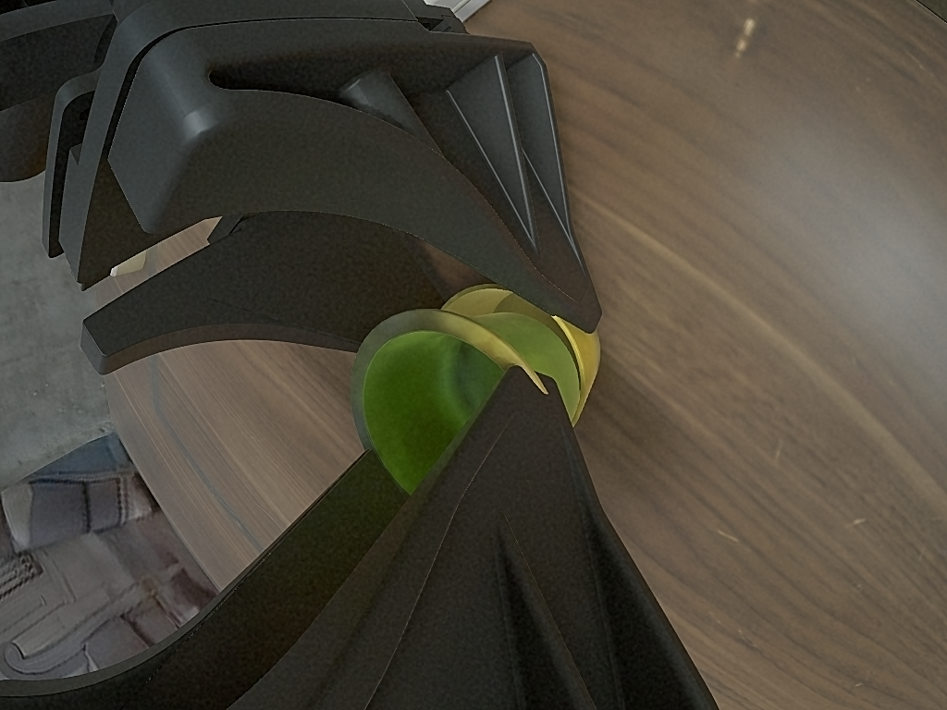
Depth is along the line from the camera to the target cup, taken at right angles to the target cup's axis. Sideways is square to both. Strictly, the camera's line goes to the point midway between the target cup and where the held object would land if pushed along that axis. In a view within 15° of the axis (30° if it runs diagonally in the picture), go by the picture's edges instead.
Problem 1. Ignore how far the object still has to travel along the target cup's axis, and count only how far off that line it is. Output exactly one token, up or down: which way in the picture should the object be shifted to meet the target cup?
up

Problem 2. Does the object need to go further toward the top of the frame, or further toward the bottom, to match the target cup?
Further toward the top

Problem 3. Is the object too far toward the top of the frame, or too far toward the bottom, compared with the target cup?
Too far toward the bottom

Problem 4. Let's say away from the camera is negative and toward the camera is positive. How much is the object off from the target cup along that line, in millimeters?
+3.7 mm
